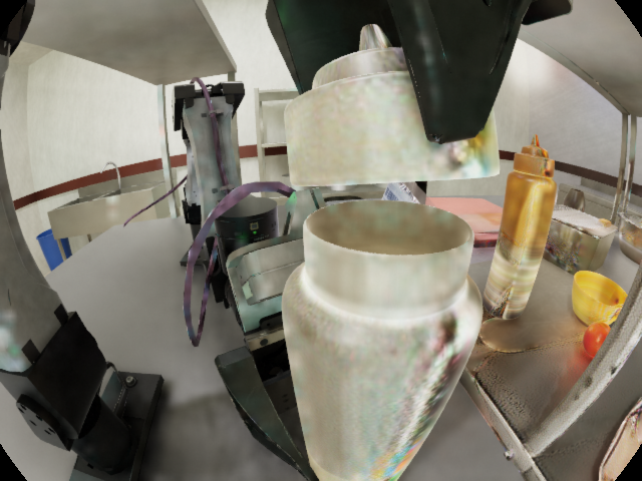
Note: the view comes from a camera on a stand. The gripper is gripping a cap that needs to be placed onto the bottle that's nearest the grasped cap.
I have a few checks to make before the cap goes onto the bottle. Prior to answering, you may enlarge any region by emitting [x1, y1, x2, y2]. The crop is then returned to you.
[250, 0, 620, 370]
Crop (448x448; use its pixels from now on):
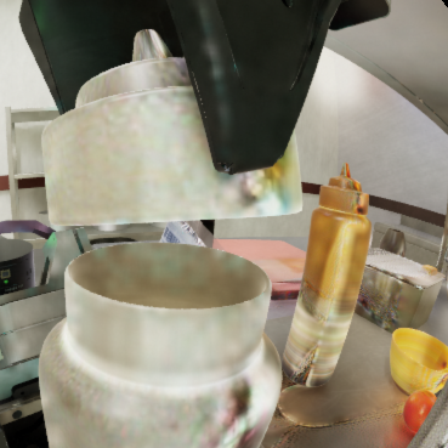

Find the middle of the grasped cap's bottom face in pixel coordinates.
[175, 211]

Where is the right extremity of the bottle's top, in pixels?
[269, 273]

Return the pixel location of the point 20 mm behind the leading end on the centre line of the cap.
[167, 128]

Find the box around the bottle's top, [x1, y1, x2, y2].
[65, 242, 271, 310]

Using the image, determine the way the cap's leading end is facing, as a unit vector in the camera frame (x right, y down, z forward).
[0.11, 0.96, 0.27]

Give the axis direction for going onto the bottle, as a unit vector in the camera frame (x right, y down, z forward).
[0.03, 0.93, 0.38]

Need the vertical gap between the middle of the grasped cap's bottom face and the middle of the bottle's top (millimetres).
14

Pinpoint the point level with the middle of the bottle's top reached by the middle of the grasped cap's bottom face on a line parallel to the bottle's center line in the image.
[173, 268]

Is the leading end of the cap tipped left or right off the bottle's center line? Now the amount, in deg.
6° right

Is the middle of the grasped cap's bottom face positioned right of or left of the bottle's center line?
right

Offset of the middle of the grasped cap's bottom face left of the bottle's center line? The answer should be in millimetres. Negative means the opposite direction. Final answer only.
-1

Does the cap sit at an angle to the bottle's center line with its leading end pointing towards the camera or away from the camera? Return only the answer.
towards

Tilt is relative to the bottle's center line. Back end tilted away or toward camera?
away

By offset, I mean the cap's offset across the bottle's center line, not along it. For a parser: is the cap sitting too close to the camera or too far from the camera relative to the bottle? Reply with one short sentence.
It is too close to the camera.

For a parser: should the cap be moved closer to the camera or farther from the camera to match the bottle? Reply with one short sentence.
It should be moved farther from the camera.
